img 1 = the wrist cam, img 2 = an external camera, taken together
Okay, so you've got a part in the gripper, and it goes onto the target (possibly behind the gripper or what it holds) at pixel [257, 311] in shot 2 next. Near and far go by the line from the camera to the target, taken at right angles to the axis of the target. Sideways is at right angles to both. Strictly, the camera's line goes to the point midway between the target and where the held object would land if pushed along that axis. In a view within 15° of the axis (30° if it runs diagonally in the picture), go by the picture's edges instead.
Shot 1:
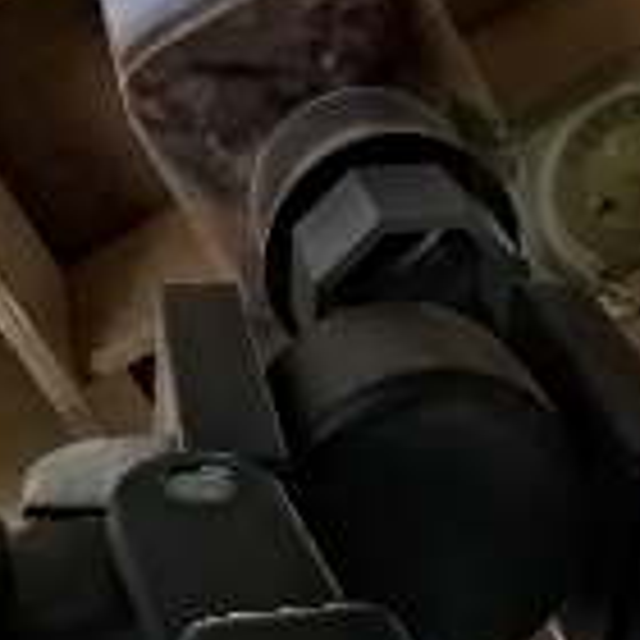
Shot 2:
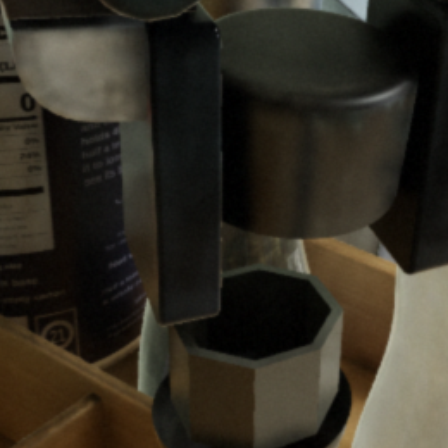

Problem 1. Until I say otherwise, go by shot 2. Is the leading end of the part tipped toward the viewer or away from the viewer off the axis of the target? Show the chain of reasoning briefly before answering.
Leading end at [295, 176]
10 mm back along its center line: [301, 109]
If it were straight, that would be at [298, 106]
The difference has a component of 2.7 px toward the viewer
At about 3.26 px/mm, that's 2.7 / 3.26 = 0.8 mm
Its rear end leans asin(0.8 / 10) = 5° that way, so its leading end points away from the viewer
Answer: Away
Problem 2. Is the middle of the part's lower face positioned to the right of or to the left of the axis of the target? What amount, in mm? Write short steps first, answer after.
Leading end at [295, 176], target at [257, 311]
Gap along the axis ≈ 16.6 mm
Pushed straight on, it lands at [292, 282]
Its miss has a component of 33.9 px to the right
Scale that way ≈ 7.62 px/mm
Offset = 33.9 / 7.62 = 4.4 mm
Answer: Right, 4.4 mm
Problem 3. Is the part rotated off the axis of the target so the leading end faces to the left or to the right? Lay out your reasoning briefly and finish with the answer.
Leading end at [295, 176]
10 mm back along its center line: [301, 109]
If it were straight, that would be at [298, 106]
The difference has a component of 3.4 px to the right
At about 8.15 px/mm, that's 3.4 / 8.15 = 0.4 mm
Its rear end leans asin(0.4 / 10) = 2° that way, so its leading end points to the left
Answer: Left
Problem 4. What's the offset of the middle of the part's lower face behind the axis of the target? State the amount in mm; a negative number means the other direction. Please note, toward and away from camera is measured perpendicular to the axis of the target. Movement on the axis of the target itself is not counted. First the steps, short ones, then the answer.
Shot 2: leading end at [295, 176], target at [257, 311]
Shot 1: leading end at [387, 447], target at [423, 319]
Let g be the gap along the axis, d the offset away from shot 2's camera, and s the offset to the right in shot 2
s ≈ 4.4 mm
In shot 2 it looks 17.0 mm out along the axis: 0.8 g + 0.6 d - 0.01 s = 17.0
In shot 1 it looks -7.8 mm across the axis (right is positive): -0.76 d - 0.65 s = -7.8
Solving: g = 16.4 mm, d = 6.5 mm
Answer: 6.5
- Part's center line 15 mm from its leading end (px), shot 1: [423, 520]
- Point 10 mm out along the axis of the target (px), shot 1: [447, 365]
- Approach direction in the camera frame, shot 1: [-0.04, -0.33, 0.94]
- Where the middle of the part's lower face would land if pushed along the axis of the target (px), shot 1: [353, 364]
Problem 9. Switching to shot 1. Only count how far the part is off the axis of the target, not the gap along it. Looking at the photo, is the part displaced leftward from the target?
Yes
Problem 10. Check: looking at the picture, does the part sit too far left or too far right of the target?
Too far left
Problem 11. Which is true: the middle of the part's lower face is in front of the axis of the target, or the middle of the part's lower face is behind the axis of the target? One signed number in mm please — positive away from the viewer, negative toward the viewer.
1.1
